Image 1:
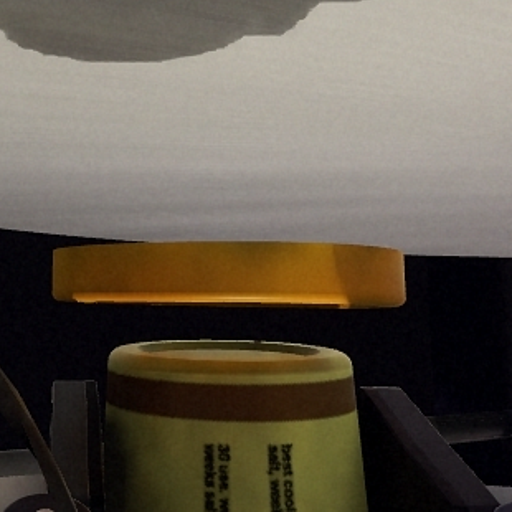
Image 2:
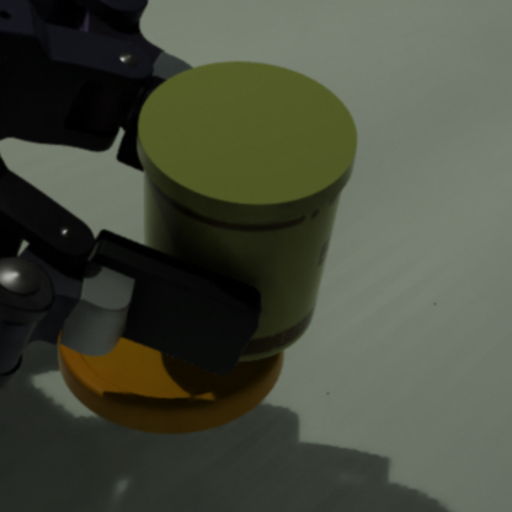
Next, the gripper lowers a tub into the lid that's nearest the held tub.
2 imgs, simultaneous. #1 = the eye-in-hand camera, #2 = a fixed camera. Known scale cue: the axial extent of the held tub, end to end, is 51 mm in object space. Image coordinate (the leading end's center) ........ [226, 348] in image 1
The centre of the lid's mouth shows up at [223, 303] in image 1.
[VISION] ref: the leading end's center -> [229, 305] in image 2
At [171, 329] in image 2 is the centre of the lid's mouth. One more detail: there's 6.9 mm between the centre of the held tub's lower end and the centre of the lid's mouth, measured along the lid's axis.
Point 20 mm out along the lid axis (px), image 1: [225, 444]
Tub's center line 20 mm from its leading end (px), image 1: [231, 479]
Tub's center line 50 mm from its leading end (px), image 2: [246, 133]
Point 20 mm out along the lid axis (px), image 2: [170, 263]
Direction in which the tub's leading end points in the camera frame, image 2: [-0.10, 0.73, 0.68]
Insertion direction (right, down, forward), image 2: [-0.03, 0.72, 0.69]
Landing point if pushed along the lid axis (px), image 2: [229, 327]
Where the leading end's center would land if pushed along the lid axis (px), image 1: [225, 304]
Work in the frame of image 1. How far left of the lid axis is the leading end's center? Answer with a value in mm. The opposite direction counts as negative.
0
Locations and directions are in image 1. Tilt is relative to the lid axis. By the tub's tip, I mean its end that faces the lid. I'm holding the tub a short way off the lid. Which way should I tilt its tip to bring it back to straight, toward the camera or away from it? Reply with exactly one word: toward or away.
away
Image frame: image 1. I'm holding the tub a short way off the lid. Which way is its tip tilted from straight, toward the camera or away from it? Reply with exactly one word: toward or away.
toward
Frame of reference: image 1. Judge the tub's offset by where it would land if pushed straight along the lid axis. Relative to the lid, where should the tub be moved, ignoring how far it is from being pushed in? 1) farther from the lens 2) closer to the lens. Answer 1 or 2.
2
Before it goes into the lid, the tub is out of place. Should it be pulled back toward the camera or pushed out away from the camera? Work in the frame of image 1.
Pulled back
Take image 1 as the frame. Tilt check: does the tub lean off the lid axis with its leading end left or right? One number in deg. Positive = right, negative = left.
-1
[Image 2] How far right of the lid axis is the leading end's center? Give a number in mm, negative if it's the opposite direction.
+13
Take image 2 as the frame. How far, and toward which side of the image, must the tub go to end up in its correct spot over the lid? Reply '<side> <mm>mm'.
left 13mm
